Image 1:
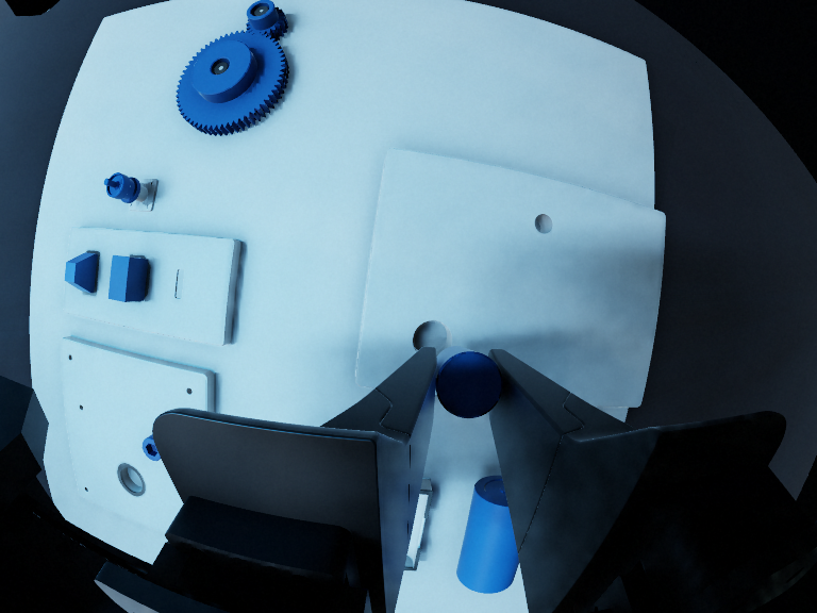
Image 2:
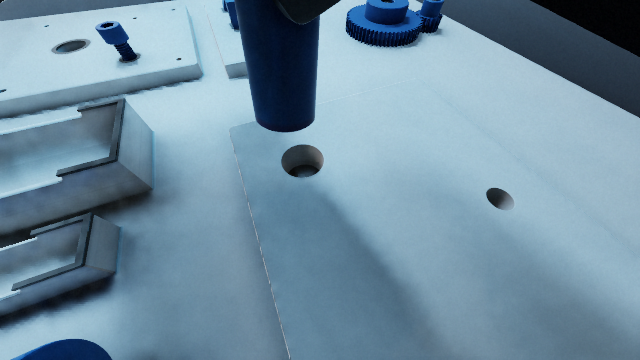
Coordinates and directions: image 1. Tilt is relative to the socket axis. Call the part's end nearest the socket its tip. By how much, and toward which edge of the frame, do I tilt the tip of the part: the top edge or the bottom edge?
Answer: 8° toward the top edge
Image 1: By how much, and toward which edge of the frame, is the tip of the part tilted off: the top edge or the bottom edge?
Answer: 8° toward the bottom edge
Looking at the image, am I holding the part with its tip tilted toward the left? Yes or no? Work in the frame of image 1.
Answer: No
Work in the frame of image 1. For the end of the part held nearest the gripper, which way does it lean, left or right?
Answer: left
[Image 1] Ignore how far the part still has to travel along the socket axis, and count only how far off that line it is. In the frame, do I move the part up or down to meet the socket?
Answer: up
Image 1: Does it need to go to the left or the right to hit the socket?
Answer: left
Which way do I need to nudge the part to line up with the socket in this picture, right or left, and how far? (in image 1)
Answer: Left, 5 mm
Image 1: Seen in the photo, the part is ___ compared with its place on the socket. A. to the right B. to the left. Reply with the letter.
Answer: A
